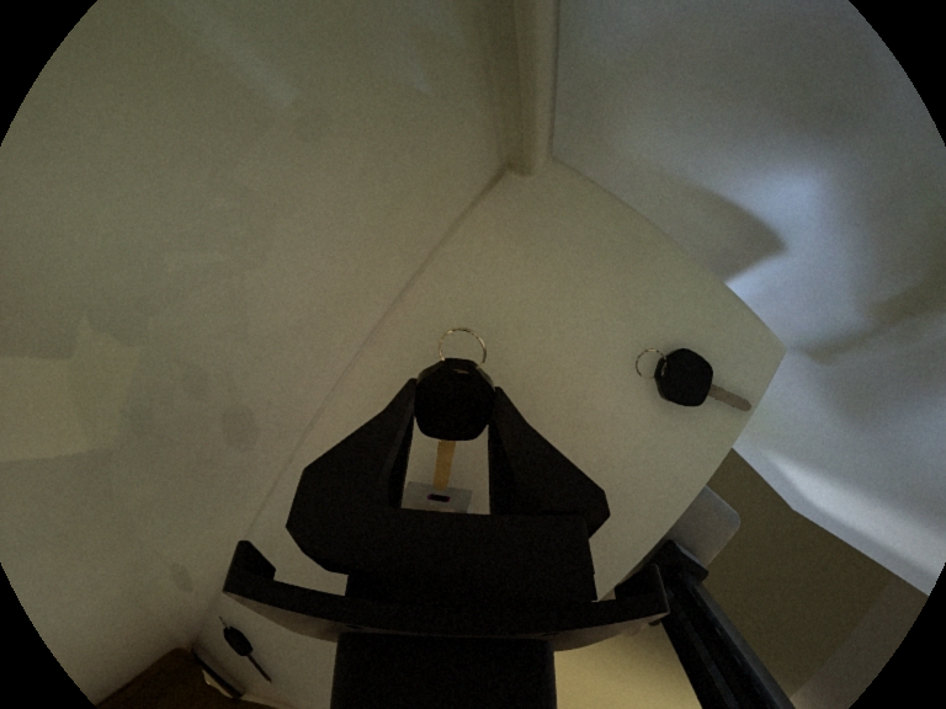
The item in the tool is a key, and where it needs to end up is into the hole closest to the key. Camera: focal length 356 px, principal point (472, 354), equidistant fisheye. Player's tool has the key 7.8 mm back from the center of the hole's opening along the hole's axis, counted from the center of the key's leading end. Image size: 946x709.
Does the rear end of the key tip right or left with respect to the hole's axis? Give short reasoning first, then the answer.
Leading end at (439, 489)
50 mm back along its center line: (451, 416)
If it were straight, that would be at (437, 403)
The difference has a component of 13.2 px right
At about 2.23 px/mm, that's 13.2 / 2.23 = 5.9 mm
Its rear end leans asin(5.9 / 50) = 7° that way, so its leading end points left
=> Right

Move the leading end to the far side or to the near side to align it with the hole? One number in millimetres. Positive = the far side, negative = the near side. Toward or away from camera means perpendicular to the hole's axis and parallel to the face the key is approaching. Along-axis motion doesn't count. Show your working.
Leading end at (439, 489), hole at (438, 498)
Gap along the axis ≈ 7.8 mm
Pushed straight in, it lands at (439, 500)
Its miss has a component of 2.8 px to the near side
Scale that way ≈ 1.16 px/mm
Offset = 2.8 / 1.16 = 2.4 mm
=> 2.4

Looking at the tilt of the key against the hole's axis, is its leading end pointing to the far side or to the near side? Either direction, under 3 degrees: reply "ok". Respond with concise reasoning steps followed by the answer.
If it were straight, the key would be seen about 52° from end-on
It's seen about 40° from end-on
Its rear end leans 52 - 40 = 12° to the near side, so its leading end points to the far side
=> Far side

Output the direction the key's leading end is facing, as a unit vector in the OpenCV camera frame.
[-0.16, 0.87, 0.46]
